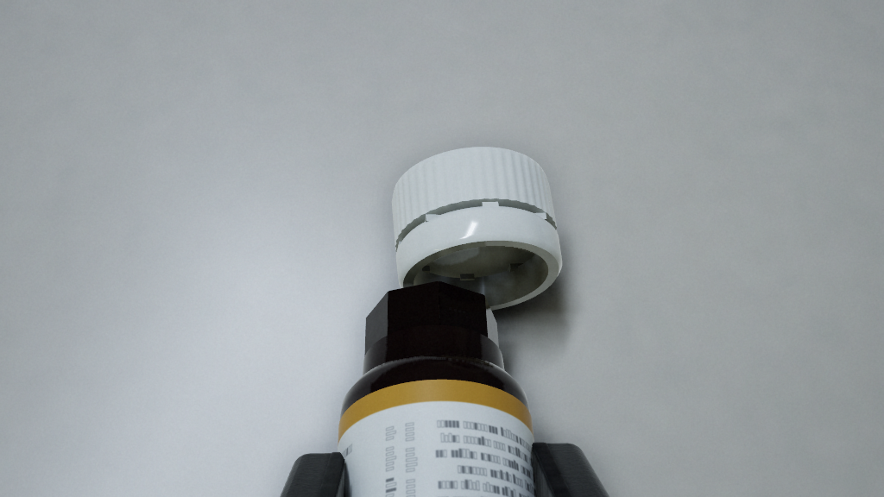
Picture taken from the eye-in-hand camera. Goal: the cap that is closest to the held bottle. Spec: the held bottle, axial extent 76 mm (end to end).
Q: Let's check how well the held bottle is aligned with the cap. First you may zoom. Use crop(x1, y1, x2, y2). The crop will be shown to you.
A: crop(330, 107, 720, 497)
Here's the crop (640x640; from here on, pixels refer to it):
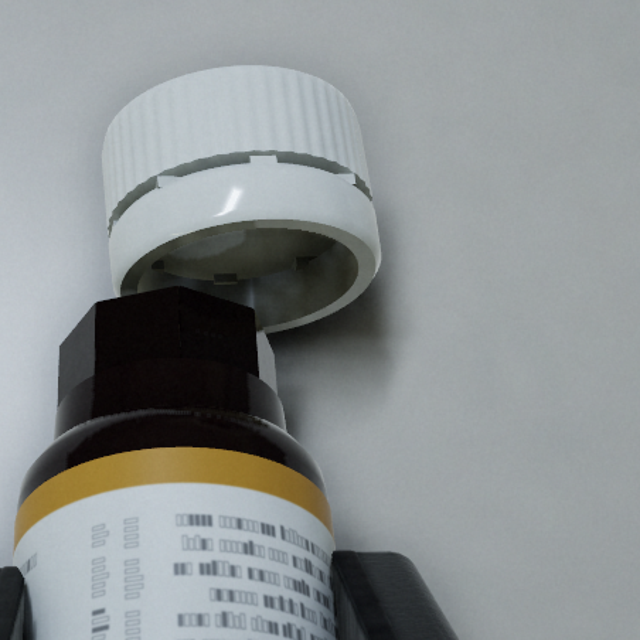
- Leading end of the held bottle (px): (167, 350)
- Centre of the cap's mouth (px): (248, 282)
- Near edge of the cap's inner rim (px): (245, 228)
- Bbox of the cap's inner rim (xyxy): [137, 227, 358, 330]
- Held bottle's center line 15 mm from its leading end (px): (172, 511)
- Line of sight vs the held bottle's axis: 55°
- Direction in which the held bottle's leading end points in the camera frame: [-0.04, -0.77, 0.63]
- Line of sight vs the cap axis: 63°
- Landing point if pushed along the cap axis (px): (162, 302)

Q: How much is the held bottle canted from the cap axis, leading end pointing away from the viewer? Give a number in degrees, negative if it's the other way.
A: 10

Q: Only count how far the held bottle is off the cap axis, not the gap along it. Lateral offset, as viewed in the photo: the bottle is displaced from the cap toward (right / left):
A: Left

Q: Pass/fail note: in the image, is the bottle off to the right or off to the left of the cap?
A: Off to the left

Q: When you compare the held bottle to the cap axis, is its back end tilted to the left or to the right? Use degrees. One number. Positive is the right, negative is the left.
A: -2

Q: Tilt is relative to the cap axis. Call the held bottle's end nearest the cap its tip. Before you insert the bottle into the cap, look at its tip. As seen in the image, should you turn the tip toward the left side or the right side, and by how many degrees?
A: The left side, 2 degrees

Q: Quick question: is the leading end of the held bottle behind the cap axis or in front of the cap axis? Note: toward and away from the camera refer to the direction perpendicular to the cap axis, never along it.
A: Behind
